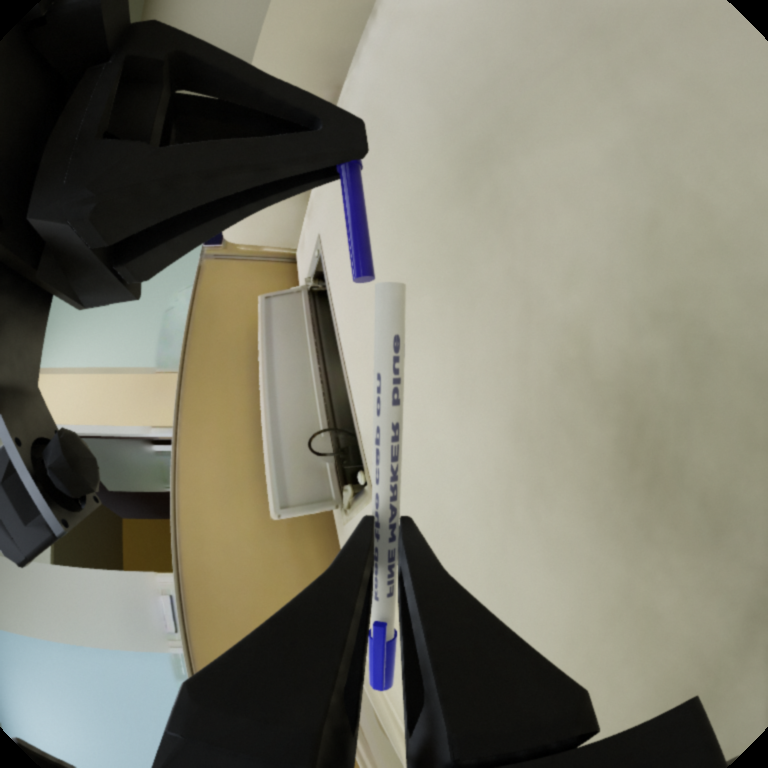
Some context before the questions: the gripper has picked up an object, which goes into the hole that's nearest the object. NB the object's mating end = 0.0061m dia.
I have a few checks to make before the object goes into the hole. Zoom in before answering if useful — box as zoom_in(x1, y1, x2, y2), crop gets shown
zoom_in(280, 190, 410, 320)
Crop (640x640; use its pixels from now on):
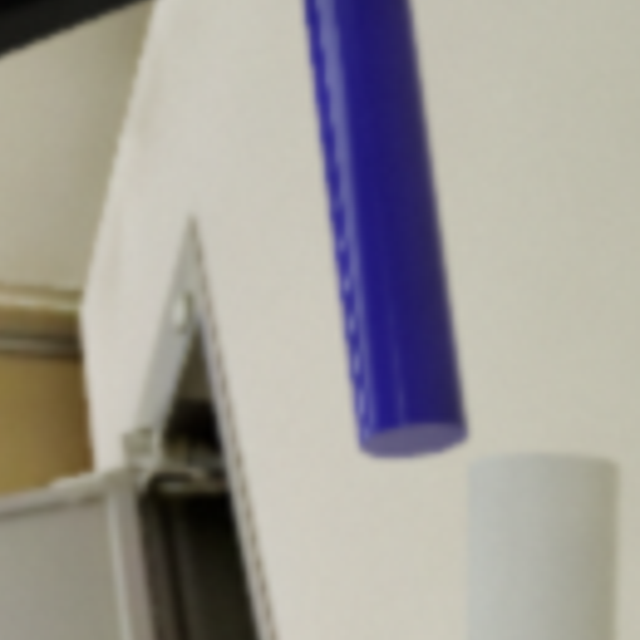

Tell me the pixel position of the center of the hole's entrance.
[544, 465]

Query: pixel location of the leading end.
[414, 441]

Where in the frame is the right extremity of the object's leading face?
[469, 434]

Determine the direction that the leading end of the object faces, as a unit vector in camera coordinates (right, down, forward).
[0.13, 0.99, 0.00]

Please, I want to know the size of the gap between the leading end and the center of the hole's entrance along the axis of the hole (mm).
1.2 mm

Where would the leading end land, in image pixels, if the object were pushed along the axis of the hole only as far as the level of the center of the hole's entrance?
[413, 463]

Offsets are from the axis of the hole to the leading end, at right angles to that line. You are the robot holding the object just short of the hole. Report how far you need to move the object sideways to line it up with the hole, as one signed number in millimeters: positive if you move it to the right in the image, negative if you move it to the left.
+7.0 mm

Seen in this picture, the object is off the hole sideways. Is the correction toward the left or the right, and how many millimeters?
Toward the right, 7.0 mm

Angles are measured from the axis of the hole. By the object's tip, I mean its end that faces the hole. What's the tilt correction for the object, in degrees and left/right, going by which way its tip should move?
8.6° left

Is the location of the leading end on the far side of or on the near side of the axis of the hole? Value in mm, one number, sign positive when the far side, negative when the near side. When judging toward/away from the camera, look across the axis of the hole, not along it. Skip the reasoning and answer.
+0.3

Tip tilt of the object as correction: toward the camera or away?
As correction, the tip should be tilted 7.4° away from the camera.

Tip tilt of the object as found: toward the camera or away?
As found, the tip is tilted 7.4° toward the camera.

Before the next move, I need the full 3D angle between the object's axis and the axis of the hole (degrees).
11.3°
